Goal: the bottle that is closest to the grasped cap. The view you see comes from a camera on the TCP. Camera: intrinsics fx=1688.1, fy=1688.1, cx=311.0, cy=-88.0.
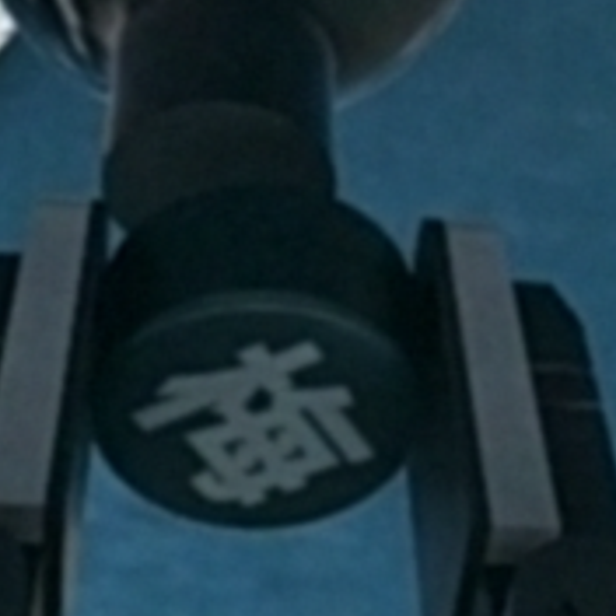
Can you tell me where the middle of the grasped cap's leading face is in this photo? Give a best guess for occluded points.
(257, 302)

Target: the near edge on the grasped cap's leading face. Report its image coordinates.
(261, 180)

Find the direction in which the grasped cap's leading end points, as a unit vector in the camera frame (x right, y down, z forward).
[-0.03, -0.52, 0.86]

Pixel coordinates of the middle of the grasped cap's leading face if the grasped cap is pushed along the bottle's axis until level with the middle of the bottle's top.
(259, 191)

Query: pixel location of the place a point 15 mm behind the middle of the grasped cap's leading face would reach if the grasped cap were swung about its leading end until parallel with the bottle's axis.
(255, 436)

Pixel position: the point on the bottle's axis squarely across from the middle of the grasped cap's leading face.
(215, 298)

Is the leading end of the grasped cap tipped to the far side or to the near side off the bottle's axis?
far side

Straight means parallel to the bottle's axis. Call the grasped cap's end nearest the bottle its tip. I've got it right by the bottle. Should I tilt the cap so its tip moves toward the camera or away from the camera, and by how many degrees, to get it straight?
Tip toward the camera, 6°
